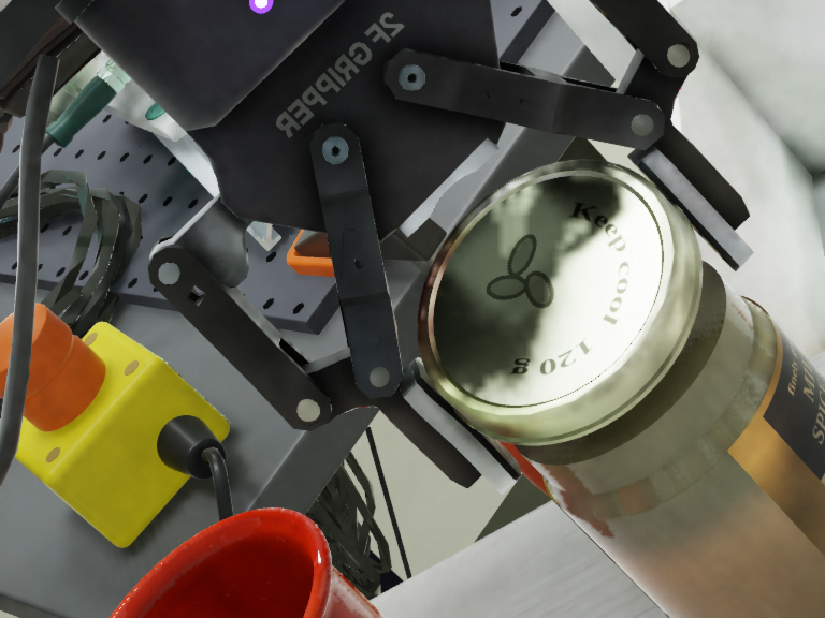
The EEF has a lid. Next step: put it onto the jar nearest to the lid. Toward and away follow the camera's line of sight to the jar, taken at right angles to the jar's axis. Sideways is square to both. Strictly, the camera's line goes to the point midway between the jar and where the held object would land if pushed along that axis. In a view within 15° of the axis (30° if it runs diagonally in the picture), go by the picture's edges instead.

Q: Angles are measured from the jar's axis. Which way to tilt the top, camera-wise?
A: Away from the camera.

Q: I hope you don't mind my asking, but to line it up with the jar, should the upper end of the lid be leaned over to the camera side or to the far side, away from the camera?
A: Far side
